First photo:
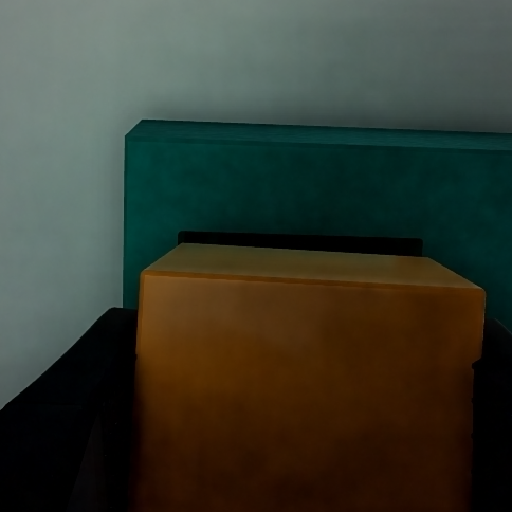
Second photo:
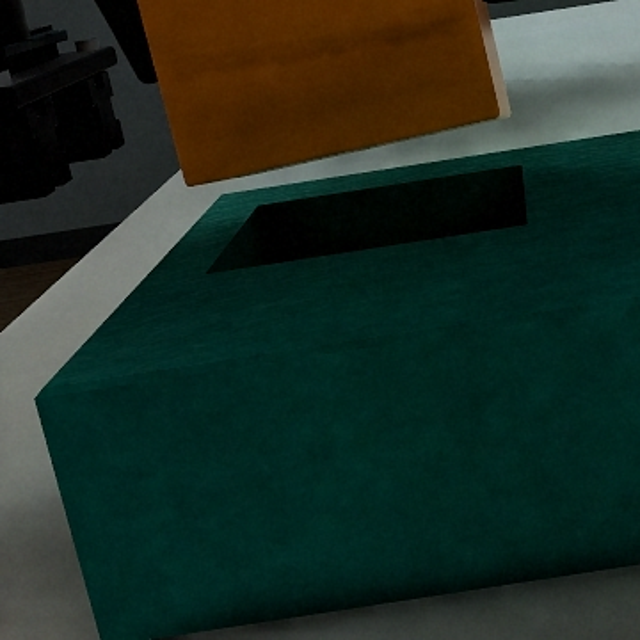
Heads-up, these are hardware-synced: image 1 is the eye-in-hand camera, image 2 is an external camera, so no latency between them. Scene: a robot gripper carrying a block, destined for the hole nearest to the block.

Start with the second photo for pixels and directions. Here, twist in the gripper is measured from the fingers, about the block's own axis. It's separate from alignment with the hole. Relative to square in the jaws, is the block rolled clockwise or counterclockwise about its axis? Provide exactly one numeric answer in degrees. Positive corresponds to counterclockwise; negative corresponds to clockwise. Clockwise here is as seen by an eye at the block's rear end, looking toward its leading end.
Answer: -0.8
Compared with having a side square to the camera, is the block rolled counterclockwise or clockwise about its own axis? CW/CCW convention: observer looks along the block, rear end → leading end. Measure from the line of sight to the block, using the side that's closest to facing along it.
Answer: Clockwise
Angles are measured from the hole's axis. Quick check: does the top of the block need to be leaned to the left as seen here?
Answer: No.
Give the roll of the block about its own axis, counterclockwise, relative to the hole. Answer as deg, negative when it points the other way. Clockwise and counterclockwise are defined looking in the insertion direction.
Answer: -0.9
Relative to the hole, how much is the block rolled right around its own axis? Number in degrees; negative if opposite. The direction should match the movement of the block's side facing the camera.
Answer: -0.9
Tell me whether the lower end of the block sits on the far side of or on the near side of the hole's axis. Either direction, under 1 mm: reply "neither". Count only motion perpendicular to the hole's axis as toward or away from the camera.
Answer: neither
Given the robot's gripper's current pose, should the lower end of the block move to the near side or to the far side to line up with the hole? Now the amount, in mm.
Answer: Far side, 0.3 mm
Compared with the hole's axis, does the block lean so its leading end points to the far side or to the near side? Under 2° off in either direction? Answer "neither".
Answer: Near side
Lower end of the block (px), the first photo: (298, 373)
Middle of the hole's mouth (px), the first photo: (296, 351)
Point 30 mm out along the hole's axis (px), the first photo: (311, 428)
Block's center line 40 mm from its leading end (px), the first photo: (302, 451)
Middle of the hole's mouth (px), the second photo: (379, 214)
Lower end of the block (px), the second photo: (364, 149)
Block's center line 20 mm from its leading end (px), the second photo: (329, 3)
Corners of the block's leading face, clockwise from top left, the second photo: (183, 188), (500, 117), (513, 117), (254, 175)
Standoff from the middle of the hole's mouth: 9.3 mm
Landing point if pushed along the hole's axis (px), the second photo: (377, 214)
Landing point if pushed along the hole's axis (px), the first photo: (294, 353)
